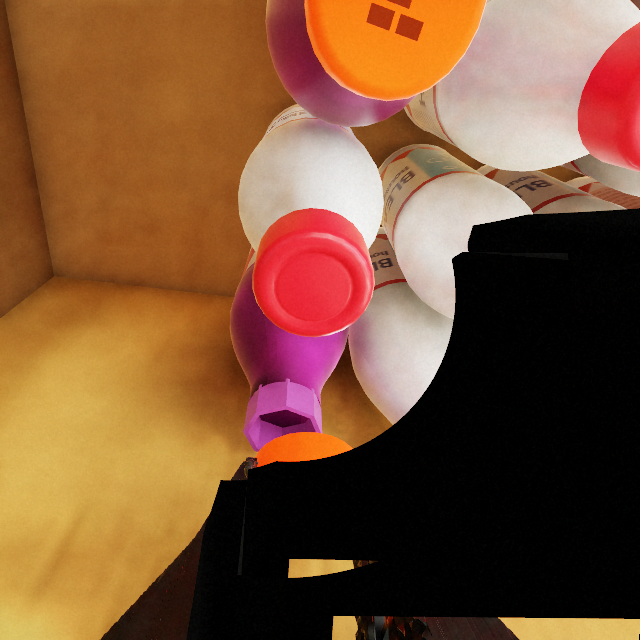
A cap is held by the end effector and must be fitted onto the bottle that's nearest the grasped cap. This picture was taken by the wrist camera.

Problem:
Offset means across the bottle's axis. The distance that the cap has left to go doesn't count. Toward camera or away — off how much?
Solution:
1.8 mm toward the camera.

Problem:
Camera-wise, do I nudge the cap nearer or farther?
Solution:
farther

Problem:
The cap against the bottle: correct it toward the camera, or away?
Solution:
away

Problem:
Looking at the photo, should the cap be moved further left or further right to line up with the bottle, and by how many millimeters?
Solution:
Further left, 7.4 mm

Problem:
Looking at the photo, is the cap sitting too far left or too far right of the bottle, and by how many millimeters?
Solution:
Too far right, 7.4 mm
